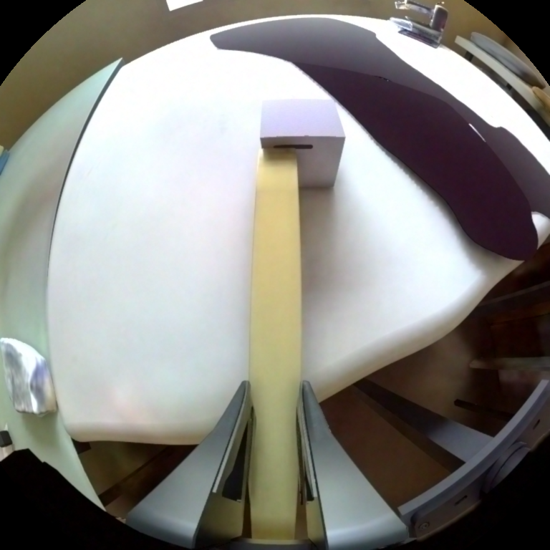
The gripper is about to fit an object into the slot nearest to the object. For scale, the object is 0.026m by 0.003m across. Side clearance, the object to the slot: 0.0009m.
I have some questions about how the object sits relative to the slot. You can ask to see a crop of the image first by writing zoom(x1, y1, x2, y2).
zoom(200, 130, 360, 290)
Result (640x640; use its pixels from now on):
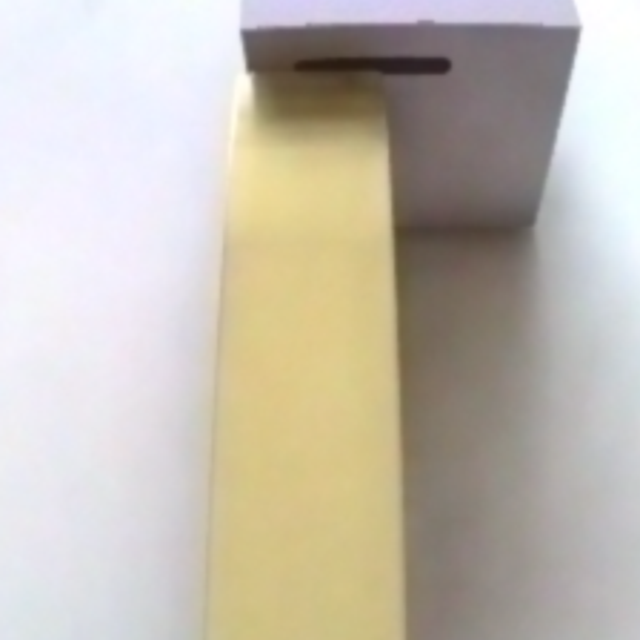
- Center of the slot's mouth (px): (372, 66)
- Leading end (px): (309, 77)
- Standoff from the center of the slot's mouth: 0.6 mm
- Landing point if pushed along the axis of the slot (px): (309, 74)
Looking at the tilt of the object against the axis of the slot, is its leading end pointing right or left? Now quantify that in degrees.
Right, 1°
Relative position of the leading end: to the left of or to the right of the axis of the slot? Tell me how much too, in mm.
Left, 11.1 mm
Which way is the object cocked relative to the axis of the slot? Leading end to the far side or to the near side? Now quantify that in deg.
0°
